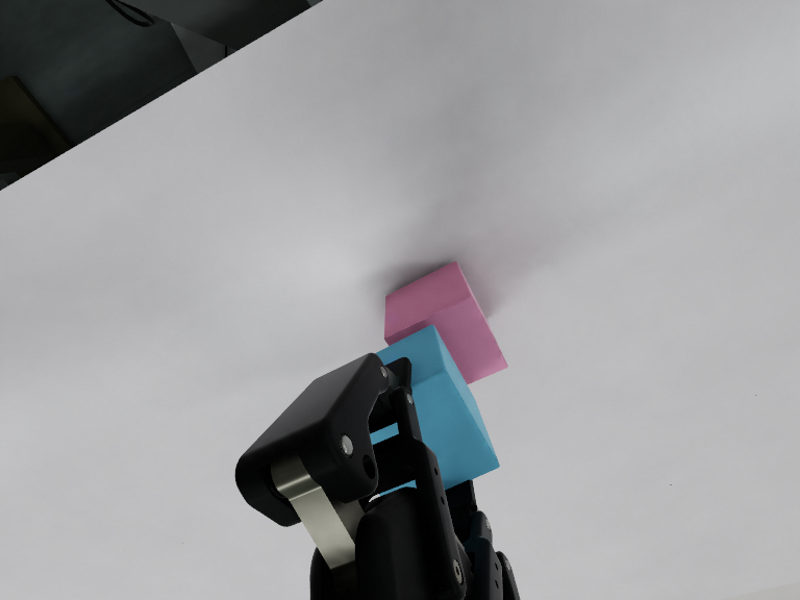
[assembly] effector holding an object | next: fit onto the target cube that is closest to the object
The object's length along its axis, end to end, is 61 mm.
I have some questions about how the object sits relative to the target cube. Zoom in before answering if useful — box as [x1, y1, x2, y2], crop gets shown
[240, 170, 570, 500]
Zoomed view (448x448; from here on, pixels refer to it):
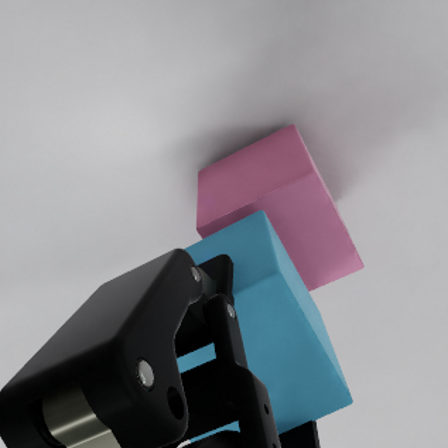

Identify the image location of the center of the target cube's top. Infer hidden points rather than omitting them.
(282, 249)

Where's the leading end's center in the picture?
(234, 289)

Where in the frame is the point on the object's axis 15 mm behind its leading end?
(236, 307)

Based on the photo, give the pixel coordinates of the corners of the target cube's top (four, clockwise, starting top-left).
(194, 229), (315, 170), (366, 269), (254, 317)

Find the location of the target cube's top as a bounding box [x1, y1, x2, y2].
[194, 170, 366, 317]

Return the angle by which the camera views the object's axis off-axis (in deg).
29°

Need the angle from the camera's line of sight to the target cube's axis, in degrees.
36°

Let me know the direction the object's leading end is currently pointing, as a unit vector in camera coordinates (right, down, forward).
[-0.01, -0.28, 0.96]

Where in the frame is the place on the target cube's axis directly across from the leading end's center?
(285, 262)

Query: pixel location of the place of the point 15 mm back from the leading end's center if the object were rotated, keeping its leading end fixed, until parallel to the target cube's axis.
(236, 312)

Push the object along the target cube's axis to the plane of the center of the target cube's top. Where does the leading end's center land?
(233, 275)

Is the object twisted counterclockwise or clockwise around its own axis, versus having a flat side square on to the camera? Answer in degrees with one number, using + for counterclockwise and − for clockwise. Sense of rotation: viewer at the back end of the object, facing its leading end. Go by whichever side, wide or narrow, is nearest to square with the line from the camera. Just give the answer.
24

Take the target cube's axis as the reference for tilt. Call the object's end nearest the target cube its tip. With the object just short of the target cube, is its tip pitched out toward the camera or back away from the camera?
Back away from the camera

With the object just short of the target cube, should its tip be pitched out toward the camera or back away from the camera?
Out toward the camera

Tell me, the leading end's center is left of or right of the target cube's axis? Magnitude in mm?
Left, 25.0 mm

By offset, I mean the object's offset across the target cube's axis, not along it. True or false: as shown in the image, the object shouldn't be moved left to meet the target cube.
True

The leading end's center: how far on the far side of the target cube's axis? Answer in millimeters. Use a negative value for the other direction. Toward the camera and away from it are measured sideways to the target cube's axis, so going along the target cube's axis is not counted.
11.4
